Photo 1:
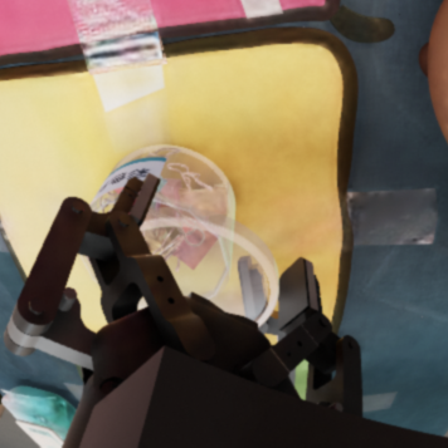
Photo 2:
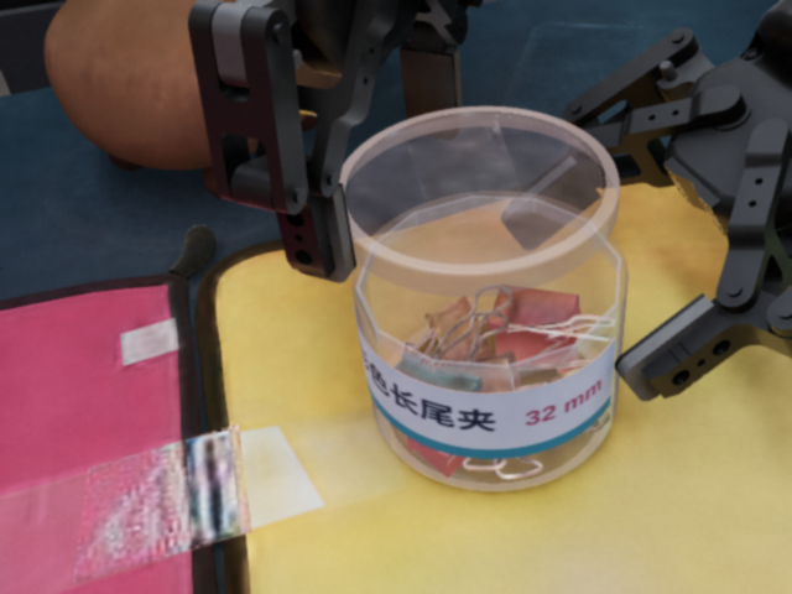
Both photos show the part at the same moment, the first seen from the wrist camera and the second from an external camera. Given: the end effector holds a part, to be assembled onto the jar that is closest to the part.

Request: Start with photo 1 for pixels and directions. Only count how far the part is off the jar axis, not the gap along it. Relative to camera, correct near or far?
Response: Far

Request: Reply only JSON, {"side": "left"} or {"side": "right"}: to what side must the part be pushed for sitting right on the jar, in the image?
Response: {"side": "left"}
